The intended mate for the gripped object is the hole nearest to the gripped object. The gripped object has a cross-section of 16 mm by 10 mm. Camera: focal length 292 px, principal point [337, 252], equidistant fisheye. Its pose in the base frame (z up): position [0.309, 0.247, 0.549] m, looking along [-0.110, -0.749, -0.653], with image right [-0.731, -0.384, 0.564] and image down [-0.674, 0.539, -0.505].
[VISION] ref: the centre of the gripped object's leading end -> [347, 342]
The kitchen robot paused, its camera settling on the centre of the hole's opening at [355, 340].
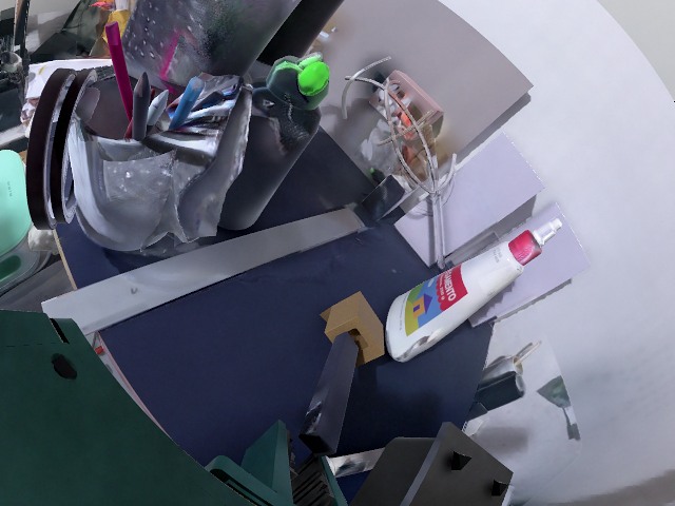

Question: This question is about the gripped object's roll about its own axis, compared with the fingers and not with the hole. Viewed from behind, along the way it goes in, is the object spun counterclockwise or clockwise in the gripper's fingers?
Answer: clockwise
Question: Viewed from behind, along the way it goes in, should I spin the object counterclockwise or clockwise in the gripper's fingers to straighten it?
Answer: counterclockwise
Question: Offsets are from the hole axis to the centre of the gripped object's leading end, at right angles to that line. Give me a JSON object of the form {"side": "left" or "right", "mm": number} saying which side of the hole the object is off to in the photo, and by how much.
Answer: {"side": "left", "mm": 5}
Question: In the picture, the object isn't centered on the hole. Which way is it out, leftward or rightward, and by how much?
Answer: Leftward, 5 mm
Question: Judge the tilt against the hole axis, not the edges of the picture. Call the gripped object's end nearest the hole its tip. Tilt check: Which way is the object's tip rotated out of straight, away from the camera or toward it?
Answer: The tip is rotated 3° away from the camera.
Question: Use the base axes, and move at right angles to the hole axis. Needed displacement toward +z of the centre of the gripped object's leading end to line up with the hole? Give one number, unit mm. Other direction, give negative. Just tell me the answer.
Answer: 0
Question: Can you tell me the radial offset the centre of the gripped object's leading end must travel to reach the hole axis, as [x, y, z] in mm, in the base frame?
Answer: [-6.9, 0.0, -0.1]
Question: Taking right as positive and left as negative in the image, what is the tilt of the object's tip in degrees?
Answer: 3°
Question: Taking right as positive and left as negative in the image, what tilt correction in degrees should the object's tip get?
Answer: -3°
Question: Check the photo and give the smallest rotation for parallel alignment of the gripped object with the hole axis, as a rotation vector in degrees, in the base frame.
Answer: [0, -2, 4]
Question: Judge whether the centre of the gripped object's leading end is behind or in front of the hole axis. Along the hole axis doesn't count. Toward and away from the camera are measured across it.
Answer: in front
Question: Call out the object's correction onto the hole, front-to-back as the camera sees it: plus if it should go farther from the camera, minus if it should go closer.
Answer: +4 mm
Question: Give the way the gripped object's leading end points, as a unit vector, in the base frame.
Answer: [-0.08, -0.90, -0.42]
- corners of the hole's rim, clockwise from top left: [340, 334], [355, 327], [369, 346], [354, 353]
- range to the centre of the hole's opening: 21.0 cm
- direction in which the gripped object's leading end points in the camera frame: [0.17, -0.22, 0.96]
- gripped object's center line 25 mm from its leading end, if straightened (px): [343, 364]
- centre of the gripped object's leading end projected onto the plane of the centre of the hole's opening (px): [348, 334]
